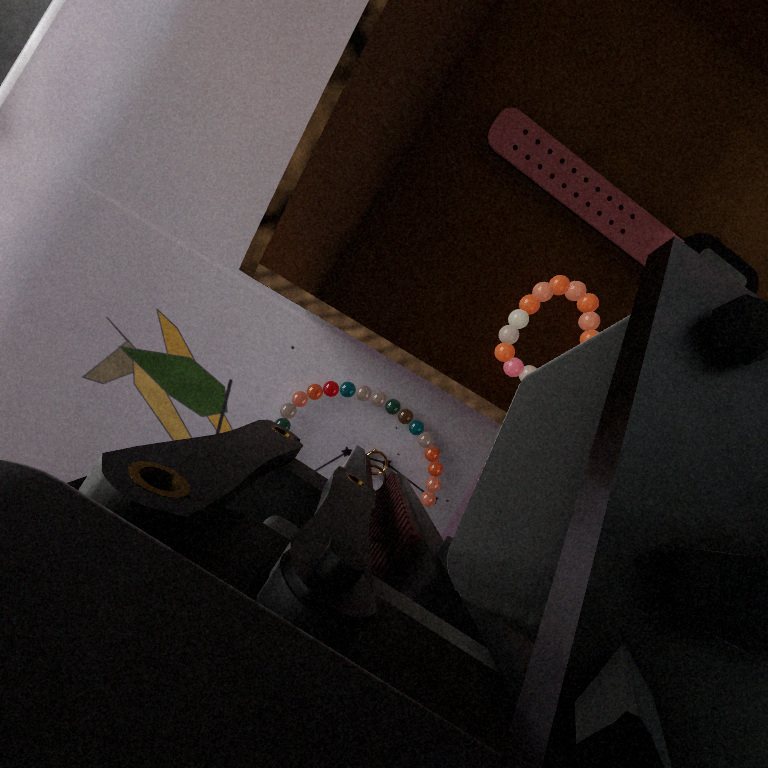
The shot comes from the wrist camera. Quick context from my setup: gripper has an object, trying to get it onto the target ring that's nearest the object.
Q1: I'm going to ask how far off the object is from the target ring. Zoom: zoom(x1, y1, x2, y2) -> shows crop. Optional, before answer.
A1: zoom(330, 430, 430, 530)
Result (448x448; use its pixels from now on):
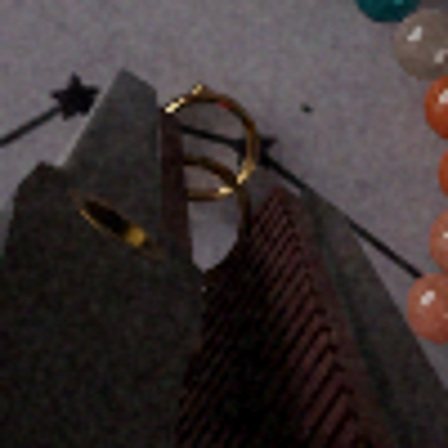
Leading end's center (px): (190, 219)
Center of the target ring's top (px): (203, 145)
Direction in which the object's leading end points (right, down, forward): [-0.08, 0.04, 1.00]
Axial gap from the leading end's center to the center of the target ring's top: 25 mm
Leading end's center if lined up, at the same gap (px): (218, 224)
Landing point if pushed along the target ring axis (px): (178, 141)
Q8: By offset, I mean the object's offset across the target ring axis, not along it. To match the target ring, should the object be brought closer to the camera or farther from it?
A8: Farther
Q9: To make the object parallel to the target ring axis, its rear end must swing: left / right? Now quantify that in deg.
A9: Hard to tell from this view: somewhere between 8° left and 23° right. I'd look again from closer, or from another side.
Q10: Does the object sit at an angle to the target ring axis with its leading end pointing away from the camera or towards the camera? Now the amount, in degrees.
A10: Hard to tell from this view: probably between 4° away and 34° away. A closer look or another angle would help.
